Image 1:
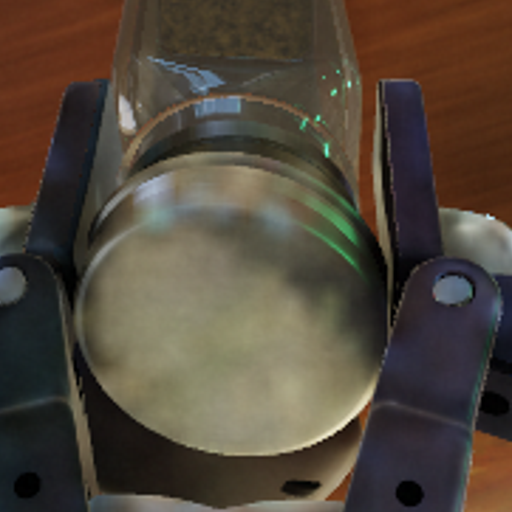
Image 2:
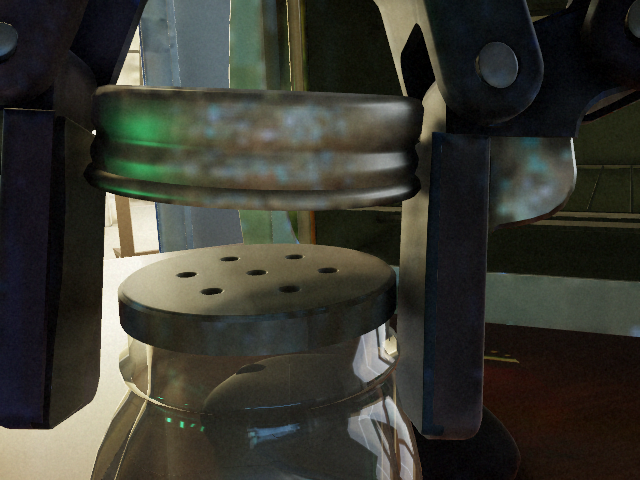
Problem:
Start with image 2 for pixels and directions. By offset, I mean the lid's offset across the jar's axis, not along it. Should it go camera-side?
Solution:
No.

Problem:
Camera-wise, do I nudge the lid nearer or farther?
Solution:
farther

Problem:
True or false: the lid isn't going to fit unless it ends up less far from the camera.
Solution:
False

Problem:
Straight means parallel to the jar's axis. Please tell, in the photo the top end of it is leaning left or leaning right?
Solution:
right
